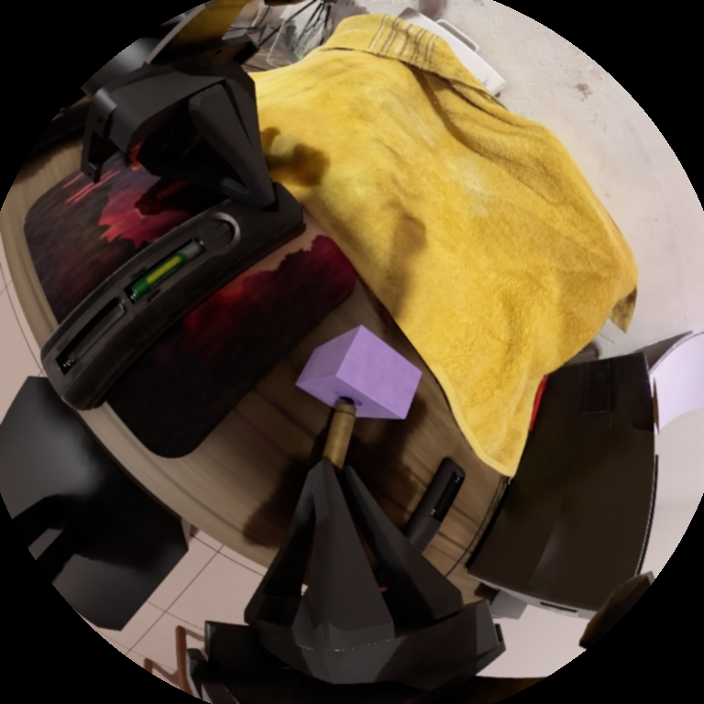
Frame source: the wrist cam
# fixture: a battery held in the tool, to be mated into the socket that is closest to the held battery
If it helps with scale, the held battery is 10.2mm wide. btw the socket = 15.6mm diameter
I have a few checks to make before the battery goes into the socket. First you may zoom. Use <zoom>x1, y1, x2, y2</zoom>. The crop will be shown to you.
<zoom>280, 360, 410, 490</zoom>
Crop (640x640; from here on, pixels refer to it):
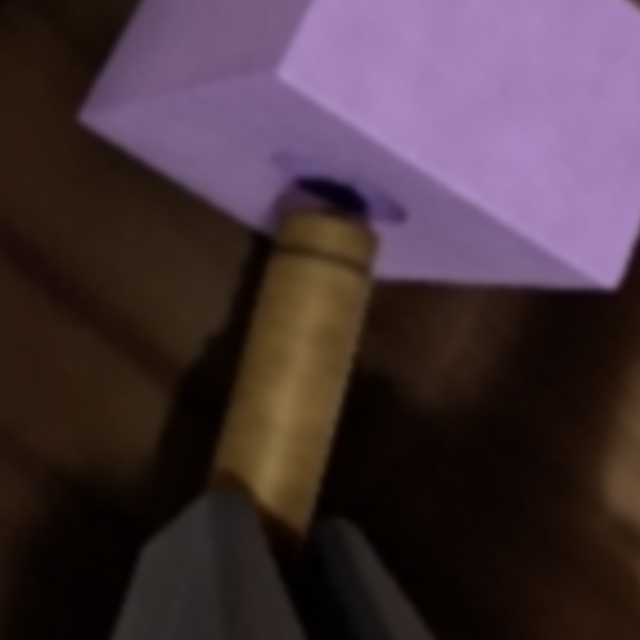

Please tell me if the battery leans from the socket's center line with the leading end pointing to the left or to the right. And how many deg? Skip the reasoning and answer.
Left, 10 degrees

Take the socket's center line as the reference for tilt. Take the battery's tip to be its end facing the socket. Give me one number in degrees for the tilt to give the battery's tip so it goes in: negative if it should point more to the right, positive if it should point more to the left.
-10°

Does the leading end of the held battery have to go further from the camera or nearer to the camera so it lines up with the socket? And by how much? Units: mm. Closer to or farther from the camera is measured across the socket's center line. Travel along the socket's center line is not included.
Further, 5.0 mm

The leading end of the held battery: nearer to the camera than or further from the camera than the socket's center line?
Nearer

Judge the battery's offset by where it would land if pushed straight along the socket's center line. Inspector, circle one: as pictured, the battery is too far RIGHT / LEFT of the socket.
Right

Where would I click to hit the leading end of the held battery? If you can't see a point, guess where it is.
[334, 213]

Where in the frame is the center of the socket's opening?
[338, 188]

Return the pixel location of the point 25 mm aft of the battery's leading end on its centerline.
[270, 456]

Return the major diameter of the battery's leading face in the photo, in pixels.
100 px

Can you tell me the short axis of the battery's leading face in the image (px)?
23 px

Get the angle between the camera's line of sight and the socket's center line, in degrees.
76 degrees

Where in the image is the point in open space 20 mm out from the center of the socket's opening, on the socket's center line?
[256, 360]

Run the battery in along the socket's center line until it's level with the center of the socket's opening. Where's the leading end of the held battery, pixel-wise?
[350, 180]

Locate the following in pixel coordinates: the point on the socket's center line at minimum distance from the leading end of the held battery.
[323, 220]

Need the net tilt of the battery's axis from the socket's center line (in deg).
10 degrees
